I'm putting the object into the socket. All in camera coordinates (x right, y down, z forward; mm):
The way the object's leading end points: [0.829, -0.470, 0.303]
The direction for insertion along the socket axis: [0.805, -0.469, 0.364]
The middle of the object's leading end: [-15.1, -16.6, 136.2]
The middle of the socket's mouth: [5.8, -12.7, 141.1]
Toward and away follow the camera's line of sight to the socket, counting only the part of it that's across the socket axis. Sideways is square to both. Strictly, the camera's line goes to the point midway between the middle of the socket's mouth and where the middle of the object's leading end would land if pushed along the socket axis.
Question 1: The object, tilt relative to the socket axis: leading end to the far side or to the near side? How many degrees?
3.8° to the near side
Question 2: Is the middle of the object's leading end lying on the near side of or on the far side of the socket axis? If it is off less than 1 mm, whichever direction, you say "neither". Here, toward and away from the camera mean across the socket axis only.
far side
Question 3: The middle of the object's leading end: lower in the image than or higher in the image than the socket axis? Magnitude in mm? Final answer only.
13.7 mm higher
